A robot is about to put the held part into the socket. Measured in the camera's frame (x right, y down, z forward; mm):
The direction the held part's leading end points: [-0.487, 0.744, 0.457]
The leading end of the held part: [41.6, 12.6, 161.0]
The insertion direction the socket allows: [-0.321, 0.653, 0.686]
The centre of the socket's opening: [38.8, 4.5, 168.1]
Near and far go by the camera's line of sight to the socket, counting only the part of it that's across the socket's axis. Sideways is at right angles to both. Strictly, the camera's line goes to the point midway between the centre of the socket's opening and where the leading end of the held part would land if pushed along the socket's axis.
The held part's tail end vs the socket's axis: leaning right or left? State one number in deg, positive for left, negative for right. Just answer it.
-1
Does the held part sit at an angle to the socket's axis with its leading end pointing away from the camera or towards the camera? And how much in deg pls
17 degrees towards
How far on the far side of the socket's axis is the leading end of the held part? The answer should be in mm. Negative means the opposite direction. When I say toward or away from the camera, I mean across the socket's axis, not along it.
-7.1
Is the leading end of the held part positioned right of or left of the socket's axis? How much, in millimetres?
8.6 mm right
